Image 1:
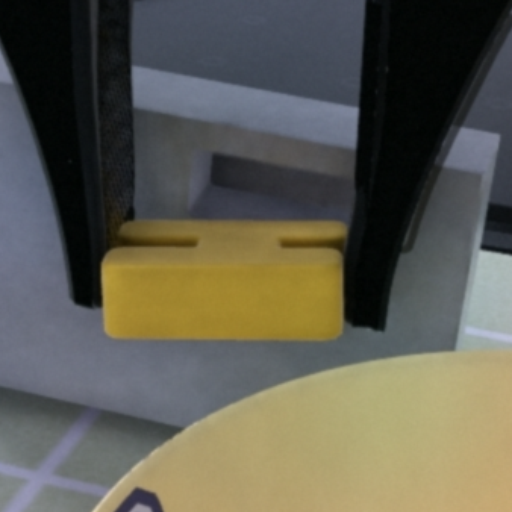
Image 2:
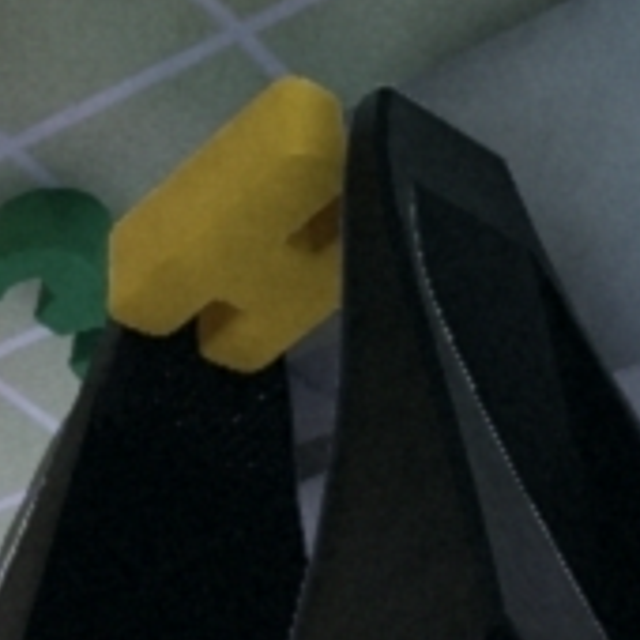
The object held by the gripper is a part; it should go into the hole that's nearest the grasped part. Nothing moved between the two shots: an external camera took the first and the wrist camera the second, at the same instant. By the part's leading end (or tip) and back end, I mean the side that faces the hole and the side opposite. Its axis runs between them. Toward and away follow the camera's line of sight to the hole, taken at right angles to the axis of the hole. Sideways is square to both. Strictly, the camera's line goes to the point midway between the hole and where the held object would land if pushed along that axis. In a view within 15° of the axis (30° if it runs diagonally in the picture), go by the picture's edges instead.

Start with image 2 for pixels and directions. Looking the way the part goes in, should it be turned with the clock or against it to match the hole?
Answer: With it
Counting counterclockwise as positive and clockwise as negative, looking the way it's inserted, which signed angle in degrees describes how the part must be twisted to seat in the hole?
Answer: -8°
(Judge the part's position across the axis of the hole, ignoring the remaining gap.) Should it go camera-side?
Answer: No.
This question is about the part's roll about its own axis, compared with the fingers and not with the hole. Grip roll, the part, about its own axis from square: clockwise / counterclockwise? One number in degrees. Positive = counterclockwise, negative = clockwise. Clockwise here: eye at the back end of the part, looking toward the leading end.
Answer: 4
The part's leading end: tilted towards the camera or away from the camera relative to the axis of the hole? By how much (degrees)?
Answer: 0°
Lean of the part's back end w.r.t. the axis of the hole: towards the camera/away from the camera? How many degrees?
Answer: 0°
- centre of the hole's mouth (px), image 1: [296, 203]
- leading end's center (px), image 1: [235, 253]
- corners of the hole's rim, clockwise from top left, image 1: [193, 147], [410, 190], [399, 259], [186, 216]
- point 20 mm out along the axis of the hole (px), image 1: [265, 255]
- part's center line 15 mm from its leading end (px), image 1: [226, 286]
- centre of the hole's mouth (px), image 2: [387, 364]
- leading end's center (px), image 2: [341, 262]
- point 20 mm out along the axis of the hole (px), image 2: [283, 280]
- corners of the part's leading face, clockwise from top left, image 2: [247, 295], [430, 146], [449, 225], [253, 378]
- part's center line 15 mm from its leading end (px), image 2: [244, 217]
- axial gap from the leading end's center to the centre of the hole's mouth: 16.1 mm
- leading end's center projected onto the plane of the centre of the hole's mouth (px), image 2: [422, 330]
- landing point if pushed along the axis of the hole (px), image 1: [261, 212]
